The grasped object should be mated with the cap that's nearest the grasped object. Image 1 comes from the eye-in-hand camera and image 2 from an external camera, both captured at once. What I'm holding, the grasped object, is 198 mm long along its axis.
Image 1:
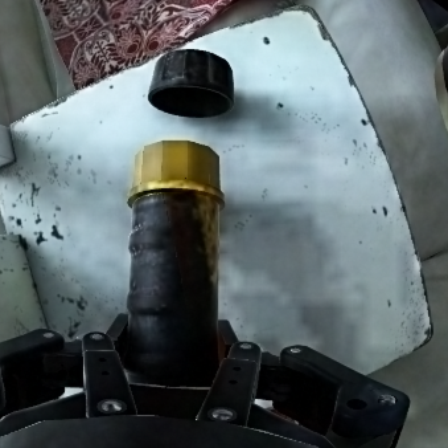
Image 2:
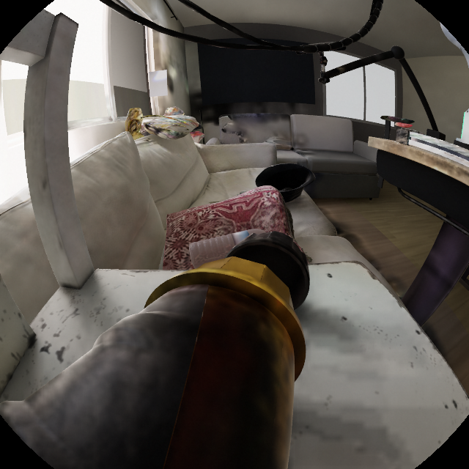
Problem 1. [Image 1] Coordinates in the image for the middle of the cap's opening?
[190, 103]
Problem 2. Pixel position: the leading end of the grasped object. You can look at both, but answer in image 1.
[177, 160]
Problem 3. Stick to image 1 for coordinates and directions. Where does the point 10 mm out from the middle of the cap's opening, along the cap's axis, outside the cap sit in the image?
[189, 119]
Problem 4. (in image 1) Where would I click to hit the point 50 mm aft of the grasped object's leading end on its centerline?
[175, 252]
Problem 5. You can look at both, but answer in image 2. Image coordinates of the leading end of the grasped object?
[235, 313]
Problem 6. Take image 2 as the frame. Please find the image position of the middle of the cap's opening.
[262, 283]
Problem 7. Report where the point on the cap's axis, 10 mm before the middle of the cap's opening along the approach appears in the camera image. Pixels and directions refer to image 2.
[258, 294]
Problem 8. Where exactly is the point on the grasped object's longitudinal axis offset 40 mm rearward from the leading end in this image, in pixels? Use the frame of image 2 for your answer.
[197, 388]
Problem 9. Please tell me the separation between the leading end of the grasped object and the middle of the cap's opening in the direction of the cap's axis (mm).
37.2 mm
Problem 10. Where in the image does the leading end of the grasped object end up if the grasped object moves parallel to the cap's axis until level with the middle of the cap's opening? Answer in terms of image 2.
[258, 268]
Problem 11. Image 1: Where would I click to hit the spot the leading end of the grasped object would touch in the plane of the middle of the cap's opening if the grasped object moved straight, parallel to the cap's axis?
[183, 97]
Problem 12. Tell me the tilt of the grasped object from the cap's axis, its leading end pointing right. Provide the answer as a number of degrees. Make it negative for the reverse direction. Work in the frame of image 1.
-4
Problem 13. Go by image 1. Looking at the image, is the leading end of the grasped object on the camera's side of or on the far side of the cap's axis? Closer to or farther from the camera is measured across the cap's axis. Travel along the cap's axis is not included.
camera's side
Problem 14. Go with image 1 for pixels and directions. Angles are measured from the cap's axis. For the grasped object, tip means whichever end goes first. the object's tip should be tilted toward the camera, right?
yes
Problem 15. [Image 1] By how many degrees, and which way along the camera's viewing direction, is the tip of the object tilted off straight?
14° away from the camera
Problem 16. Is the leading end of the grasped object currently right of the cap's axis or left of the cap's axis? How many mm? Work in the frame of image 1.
left, 4.8 mm
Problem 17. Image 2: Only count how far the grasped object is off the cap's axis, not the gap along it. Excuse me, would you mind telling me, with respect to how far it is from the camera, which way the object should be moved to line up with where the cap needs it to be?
Farther from the camera
